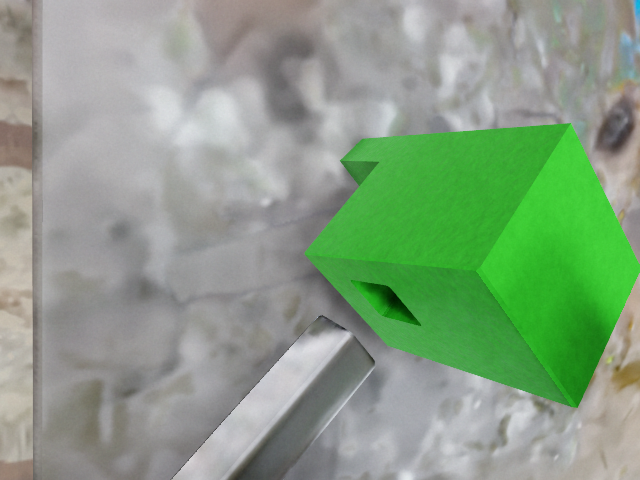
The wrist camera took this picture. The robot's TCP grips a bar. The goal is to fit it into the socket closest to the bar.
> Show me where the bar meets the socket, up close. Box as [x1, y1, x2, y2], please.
[150, 190, 440, 480]
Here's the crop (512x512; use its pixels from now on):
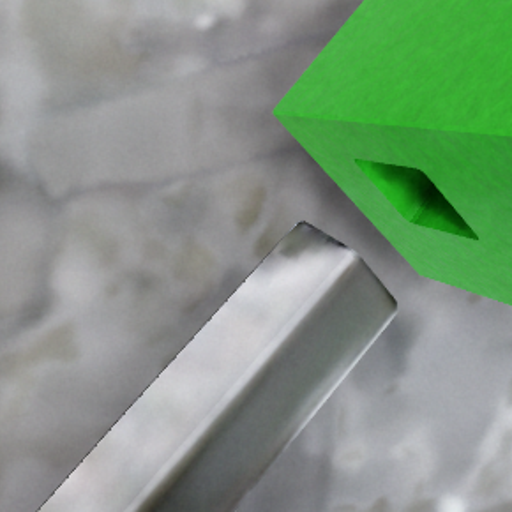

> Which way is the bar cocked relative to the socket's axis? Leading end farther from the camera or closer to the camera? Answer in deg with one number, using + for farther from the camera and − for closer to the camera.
-4

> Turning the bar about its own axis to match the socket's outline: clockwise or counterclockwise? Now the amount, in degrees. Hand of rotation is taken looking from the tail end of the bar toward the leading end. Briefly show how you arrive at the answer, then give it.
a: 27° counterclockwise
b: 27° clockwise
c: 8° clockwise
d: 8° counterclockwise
Across its leading end, its midline runs from (326, 231) to (373, 289)
Matched to the socket, that would run from (322, 229) to (377, 291)
So it's rolled about 8° clockwise
Answer: d

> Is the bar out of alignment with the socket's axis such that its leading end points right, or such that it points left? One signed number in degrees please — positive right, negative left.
5
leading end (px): (350, 261)
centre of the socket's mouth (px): (414, 198)
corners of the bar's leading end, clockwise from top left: (299, 215), (356, 250), (404, 309), (345, 270)
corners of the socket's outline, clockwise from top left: (350, 157), (421, 169), (482, 241), (408, 222)
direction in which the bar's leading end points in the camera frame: [0.67, -0.69, 0.27]
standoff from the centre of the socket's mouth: 13.7 mm
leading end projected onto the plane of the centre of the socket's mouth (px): (400, 192)
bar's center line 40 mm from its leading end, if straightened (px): (181, 498)
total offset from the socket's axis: 2.8 mm
